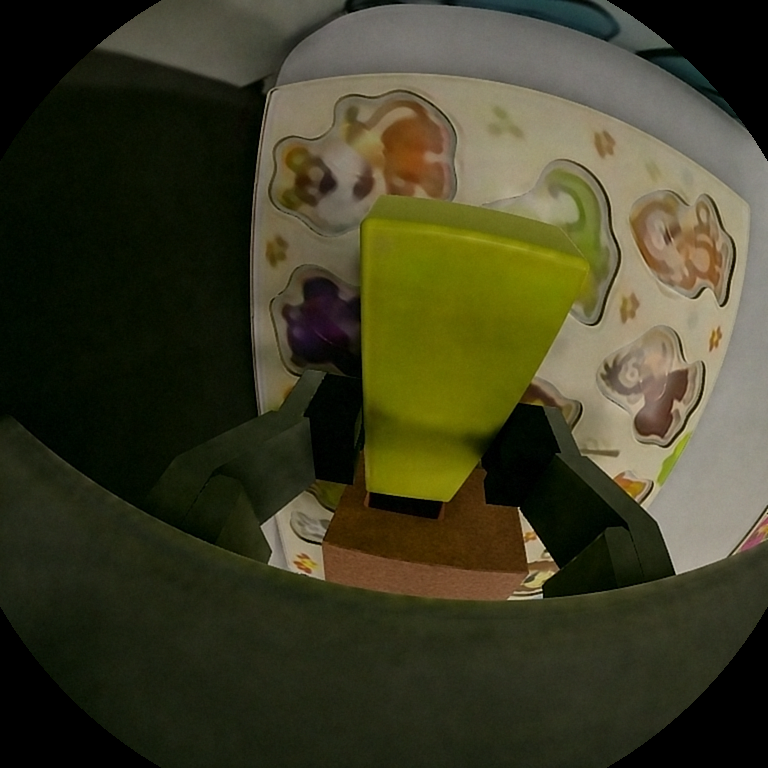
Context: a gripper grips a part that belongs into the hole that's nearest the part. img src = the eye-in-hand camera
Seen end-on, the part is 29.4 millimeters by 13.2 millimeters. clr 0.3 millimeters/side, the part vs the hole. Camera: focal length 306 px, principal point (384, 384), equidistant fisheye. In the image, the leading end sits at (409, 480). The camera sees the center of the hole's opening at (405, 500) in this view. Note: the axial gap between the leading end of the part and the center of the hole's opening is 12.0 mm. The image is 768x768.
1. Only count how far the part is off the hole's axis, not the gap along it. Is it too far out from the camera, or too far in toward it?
Too far in toward the camera, 1.6 mm.

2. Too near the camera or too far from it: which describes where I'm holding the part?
Too near the camera.

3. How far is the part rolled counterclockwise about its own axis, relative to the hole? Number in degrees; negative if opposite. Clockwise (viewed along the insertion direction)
4

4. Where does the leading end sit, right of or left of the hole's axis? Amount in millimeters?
0.0 mm

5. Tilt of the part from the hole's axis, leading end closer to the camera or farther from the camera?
Farther

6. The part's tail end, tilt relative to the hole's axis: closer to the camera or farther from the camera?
Closer
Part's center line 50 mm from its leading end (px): (435, 395)
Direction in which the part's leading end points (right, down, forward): [-0.04, 0.63, 0.78]
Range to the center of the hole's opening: 11.9 cm
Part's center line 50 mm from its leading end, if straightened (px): (434, 343)
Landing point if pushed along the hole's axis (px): (405, 503)
